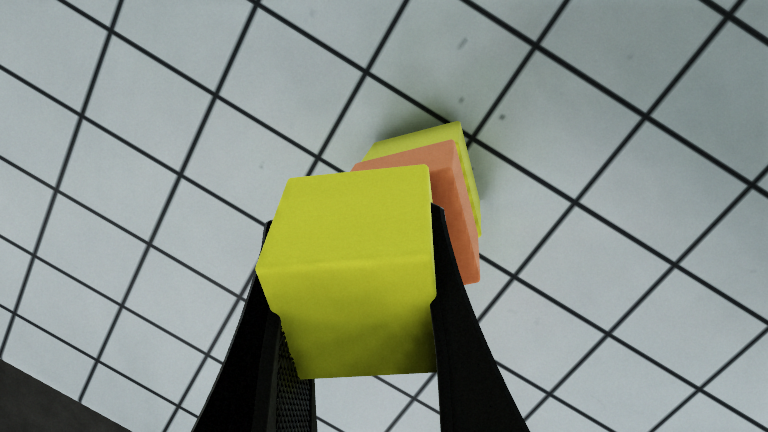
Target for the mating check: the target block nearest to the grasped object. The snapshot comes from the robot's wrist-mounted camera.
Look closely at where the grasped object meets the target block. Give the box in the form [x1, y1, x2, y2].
[210, 2, 640, 432]
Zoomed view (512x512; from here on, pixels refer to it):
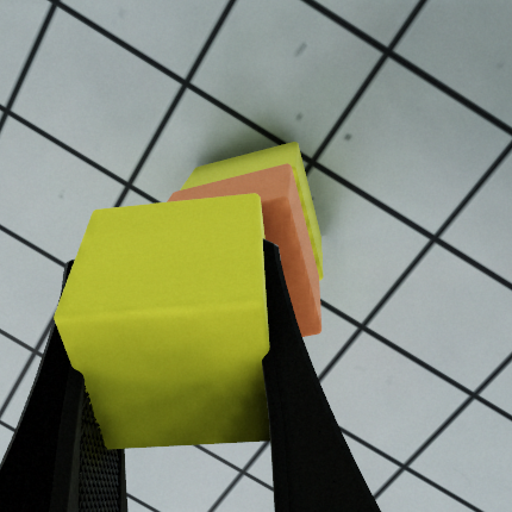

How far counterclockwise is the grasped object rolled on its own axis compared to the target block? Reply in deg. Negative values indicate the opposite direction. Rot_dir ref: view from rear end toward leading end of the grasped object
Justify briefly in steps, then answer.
Across its leading end, its midline runs from (111, 274) to (267, 261)
Matched to the target block, that would run from (115, 284) to (265, 250)
So it's rolled about 10° clockwise
=> -10

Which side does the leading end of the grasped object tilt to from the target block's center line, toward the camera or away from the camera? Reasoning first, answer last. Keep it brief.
If it were straight, the grasped object would be seen about 25° from end-on
It's seen about 37° from end-on
Its rear end leans 37 - 25 = 12° away from the camera, so its leading end points toward the camera
=> toward

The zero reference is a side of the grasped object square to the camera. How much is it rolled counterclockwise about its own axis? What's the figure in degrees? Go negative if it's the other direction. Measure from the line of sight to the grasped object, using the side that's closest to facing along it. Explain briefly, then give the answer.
Across its leading end, its midline runs from (111, 274) to (267, 261)
Square to the camera, that would run from (109, 258) to (266, 277)
So it's rolled about 15° counterclockwise
=> 15

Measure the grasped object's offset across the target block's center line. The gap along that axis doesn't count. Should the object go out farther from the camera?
Yes

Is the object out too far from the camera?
No

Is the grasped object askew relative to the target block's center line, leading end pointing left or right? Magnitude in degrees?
9° left

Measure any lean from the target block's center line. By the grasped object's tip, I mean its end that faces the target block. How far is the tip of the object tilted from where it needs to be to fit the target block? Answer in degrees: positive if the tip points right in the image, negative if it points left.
-9°

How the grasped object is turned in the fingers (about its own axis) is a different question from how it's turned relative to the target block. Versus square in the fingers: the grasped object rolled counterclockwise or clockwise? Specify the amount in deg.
1° clockwise

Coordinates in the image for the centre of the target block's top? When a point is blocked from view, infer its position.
(233, 284)

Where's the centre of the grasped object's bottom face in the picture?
(188, 268)

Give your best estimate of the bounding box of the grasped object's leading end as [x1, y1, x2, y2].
[91, 190, 274, 332]

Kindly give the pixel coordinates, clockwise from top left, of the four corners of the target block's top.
(142, 231), (287, 196), (323, 335), (186, 360)

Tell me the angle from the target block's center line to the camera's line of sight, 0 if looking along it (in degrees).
25

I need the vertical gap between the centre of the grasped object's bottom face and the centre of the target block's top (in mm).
6.6

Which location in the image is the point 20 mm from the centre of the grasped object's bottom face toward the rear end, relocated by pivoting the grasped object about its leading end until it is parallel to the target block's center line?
(170, 308)

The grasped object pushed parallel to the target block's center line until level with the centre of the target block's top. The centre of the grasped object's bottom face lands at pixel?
(193, 256)

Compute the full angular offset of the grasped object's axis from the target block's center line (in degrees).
15
